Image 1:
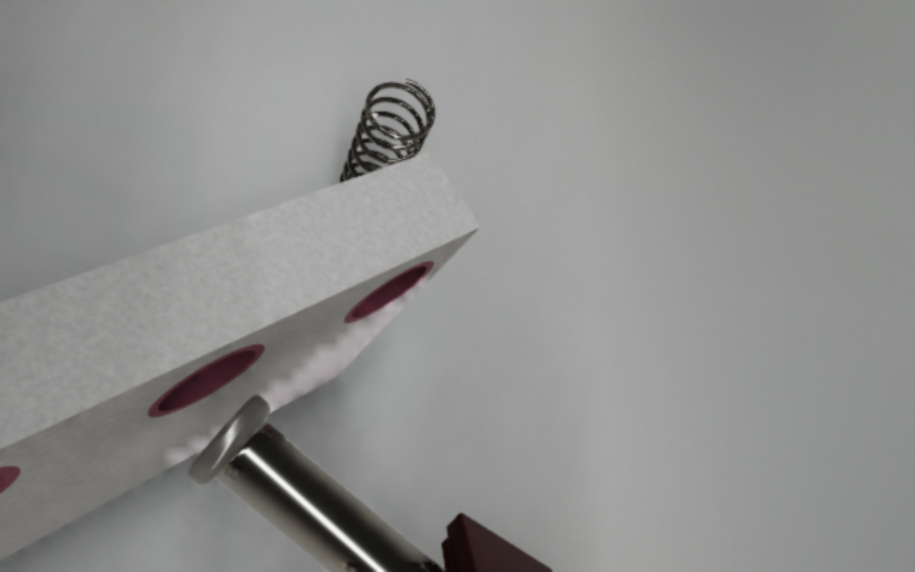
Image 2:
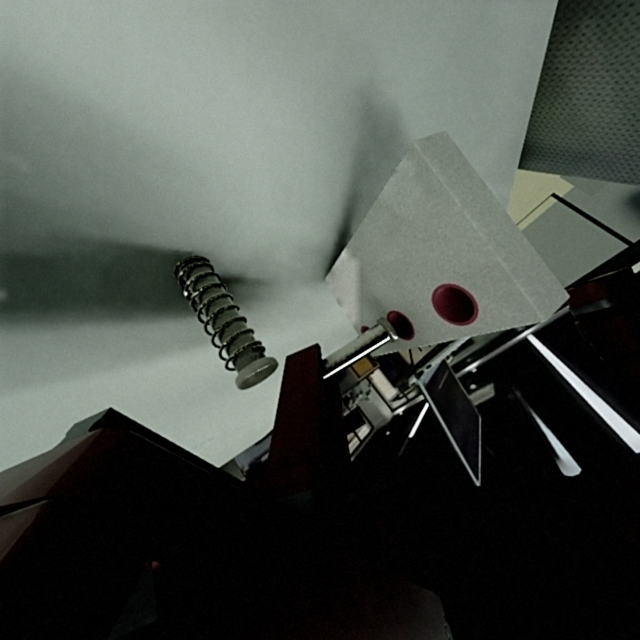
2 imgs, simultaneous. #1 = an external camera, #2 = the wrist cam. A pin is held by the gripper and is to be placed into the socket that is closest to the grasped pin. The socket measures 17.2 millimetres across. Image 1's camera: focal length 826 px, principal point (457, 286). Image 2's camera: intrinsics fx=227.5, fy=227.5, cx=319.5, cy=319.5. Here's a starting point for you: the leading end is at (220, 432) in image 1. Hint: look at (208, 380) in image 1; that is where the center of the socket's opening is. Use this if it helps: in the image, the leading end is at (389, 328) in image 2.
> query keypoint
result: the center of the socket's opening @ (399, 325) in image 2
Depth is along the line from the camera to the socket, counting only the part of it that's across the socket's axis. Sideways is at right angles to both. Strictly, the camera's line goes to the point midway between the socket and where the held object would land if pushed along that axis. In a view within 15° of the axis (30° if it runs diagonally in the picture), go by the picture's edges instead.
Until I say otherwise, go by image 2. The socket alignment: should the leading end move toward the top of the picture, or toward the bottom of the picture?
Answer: Down
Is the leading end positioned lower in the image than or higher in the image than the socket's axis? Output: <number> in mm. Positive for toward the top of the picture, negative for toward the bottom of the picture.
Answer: 2
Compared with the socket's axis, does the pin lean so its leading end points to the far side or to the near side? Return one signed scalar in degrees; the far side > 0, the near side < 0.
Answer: -19
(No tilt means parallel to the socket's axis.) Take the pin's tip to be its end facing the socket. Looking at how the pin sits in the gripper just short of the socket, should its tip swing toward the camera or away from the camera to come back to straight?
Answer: Its tip should swing 19° away from the camera.
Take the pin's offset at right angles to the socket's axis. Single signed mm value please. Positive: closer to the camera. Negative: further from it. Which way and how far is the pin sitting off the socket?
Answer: 2
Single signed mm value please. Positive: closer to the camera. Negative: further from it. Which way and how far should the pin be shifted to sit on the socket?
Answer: -2
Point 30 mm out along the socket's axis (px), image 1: (307, 541)
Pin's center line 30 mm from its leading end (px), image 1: (363, 550)
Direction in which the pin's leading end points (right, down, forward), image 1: [-0.76, -0.65, -0.07]
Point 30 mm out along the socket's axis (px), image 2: (362, 352)
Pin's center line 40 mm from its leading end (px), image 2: (331, 365)
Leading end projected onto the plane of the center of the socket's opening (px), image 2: (399, 321)
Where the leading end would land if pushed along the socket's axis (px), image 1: (195, 391)
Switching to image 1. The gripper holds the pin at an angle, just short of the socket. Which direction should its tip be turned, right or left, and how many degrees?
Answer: Right, 18 degrees
